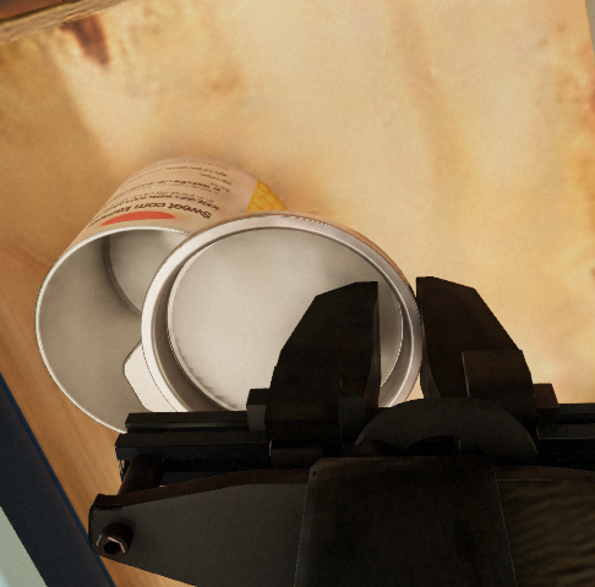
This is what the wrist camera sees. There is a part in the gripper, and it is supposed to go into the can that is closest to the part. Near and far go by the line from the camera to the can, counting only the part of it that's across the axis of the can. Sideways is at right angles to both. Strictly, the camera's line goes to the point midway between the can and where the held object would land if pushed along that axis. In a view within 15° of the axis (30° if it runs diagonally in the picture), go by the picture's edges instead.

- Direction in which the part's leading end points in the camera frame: [0.05, -0.47, 0.88]
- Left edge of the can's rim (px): (41, 300)
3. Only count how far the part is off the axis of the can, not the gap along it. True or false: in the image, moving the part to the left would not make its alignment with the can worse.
True
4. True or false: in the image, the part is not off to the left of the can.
True
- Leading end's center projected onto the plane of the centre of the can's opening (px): (287, 313)
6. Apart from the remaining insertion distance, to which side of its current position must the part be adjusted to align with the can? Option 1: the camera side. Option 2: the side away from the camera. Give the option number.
2
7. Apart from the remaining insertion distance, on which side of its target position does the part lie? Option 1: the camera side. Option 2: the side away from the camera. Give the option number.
1
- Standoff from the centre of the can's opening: 6 mm
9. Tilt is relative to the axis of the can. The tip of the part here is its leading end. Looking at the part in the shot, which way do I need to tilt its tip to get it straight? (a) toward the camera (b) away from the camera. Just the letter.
b
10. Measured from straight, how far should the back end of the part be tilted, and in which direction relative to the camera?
2°, toward the camera
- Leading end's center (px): (285, 325)
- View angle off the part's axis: 31 deg
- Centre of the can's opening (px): (158, 341)
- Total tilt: 2 deg
